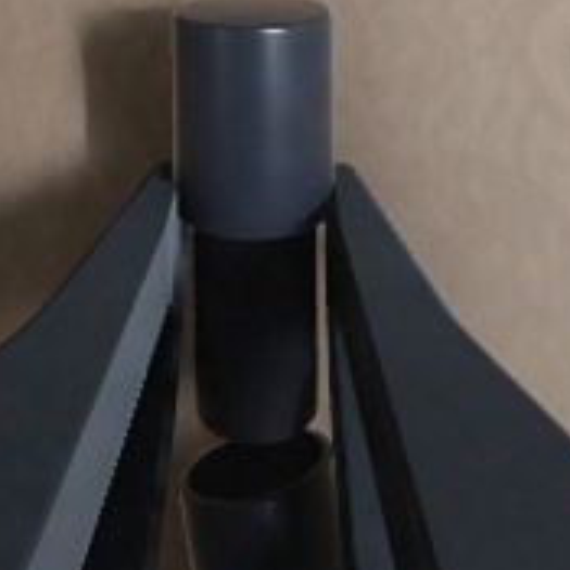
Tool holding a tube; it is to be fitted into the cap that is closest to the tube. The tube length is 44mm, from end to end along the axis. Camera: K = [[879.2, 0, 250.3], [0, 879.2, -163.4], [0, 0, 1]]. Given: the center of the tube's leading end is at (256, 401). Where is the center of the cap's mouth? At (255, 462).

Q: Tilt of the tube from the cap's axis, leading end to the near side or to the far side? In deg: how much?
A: Far side, 15°

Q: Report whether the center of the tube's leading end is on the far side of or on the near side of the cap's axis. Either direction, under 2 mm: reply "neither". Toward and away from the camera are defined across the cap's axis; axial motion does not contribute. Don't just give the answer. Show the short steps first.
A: Leading end at (256, 401), cap at (255, 462)
Gap along the axis ≈ 6.9 mm
Pushed straight in, it lands at (269, 471)
Its miss has a component of 12.2 px to the near side
Scale that way ≈ 4.14 px/mm
Offset = 12.2 / 4.14 = 2.9 mm
Answer: Near side

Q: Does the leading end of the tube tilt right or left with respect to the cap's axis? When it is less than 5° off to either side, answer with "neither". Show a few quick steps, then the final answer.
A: Leading end at (256, 401)
30 mm back along its center line: (253, 131)
If it were straight, that would be at (205, 122)
The difference has a component of 43.4 px right
At about 8.8 px/mm, that's 43.4 / 8.8 = 4.9 mm
Its back end leans asin(4.9 / 30) = 9° that way, so its leading end points left
Answer: Left

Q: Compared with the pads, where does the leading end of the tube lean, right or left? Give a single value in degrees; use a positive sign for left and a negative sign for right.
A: -1

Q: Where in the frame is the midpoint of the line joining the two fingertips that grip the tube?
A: (255, 204)

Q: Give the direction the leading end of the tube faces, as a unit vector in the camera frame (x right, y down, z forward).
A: [0.01, 1.00, 0.02]
